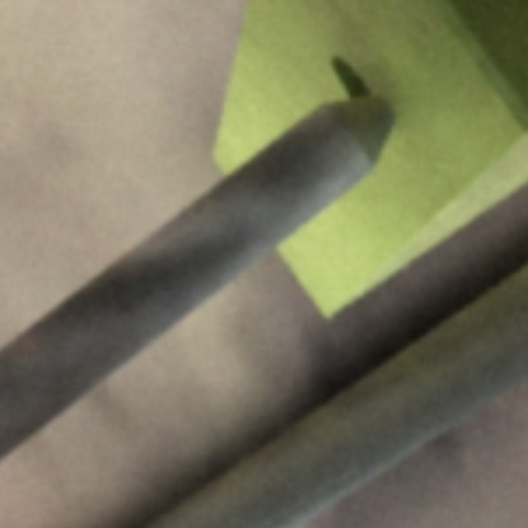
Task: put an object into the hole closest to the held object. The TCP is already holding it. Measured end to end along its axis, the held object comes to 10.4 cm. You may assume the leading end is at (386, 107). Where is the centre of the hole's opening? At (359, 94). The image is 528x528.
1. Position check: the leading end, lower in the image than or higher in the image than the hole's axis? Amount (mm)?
Lower, 1.6 mm
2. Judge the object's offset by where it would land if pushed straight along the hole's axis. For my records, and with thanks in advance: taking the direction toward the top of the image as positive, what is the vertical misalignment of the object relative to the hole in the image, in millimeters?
-1.6 mm
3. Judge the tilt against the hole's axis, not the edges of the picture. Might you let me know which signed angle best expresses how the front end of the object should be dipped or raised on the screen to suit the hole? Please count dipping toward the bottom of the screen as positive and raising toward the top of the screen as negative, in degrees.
+3.4°
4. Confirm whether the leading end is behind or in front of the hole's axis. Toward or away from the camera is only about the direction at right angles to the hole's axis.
In front
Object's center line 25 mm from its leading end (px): (50, 367)
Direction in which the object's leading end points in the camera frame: [0.79, -0.61, 0.06]
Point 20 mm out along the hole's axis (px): (92, 274)
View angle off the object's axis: 76.4°
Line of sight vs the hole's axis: 77.5°
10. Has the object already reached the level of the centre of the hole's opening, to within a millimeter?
Yes
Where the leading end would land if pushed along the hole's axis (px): (392, 103)
